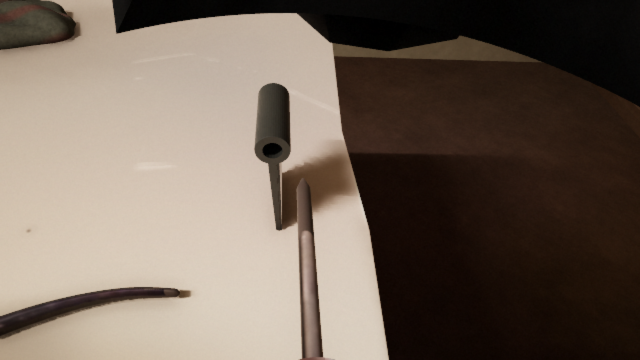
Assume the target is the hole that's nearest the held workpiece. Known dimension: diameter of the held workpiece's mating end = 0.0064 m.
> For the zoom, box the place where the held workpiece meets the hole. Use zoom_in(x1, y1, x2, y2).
zoom_in(220, 70, 370, 220)
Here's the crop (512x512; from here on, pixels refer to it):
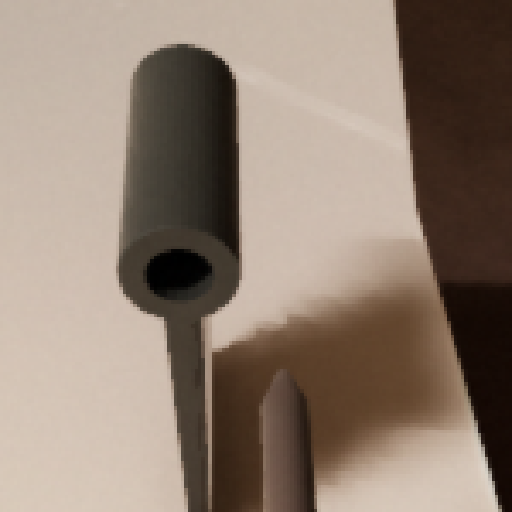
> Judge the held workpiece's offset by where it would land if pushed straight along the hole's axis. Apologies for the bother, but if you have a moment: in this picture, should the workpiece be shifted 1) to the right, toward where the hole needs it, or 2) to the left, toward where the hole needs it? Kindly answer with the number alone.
2
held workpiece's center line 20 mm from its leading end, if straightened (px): [288, 480]
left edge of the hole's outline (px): [144, 276]
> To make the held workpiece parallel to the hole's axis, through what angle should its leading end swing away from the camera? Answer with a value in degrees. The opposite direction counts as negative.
-8
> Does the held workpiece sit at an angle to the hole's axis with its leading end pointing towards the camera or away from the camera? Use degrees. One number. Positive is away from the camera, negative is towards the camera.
8
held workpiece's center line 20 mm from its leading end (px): [288, 464]
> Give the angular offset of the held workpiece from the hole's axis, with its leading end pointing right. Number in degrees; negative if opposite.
0
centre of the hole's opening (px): [179, 275]
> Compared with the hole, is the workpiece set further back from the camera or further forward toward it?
Further back
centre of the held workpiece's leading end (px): [283, 373]
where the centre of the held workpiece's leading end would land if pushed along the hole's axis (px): [278, 281]
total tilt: 8 degrees
